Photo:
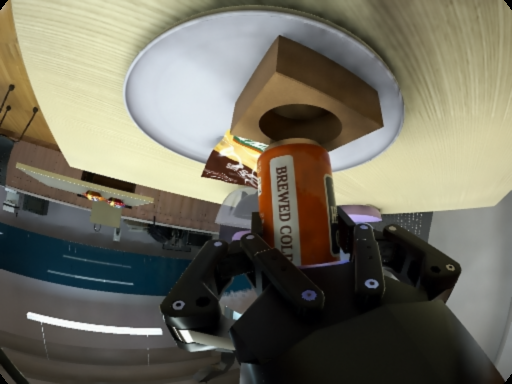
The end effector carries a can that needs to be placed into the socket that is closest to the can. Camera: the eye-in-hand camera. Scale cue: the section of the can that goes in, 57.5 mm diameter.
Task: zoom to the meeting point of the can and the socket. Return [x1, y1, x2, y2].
[180, 30, 460, 310]
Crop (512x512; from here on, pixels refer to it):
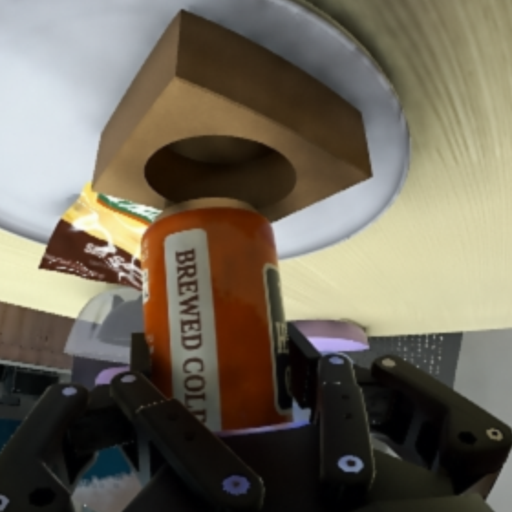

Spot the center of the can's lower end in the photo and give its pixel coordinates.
[205, 220]

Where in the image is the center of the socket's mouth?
[220, 179]

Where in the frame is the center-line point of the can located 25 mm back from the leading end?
[210, 275]

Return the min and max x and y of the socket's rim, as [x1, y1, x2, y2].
[144, 135, 296, 212]

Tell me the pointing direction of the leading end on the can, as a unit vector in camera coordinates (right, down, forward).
[-0.05, -0.97, 0.23]

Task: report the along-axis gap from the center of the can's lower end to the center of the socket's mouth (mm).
5.8

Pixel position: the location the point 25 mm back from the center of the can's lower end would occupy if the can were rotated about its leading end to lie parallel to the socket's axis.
[201, 275]

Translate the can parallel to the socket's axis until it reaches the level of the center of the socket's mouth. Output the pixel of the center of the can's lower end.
[205, 208]

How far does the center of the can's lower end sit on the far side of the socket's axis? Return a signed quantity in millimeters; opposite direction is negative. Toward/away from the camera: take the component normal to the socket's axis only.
+26.6

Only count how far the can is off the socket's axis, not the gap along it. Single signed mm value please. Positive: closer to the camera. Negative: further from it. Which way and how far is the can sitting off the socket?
-26.6

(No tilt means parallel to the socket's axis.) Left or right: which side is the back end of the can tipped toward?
Right

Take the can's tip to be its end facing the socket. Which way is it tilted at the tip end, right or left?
left

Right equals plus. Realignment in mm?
5.4 mm

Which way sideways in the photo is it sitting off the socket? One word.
left

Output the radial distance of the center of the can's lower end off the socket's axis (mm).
27.2
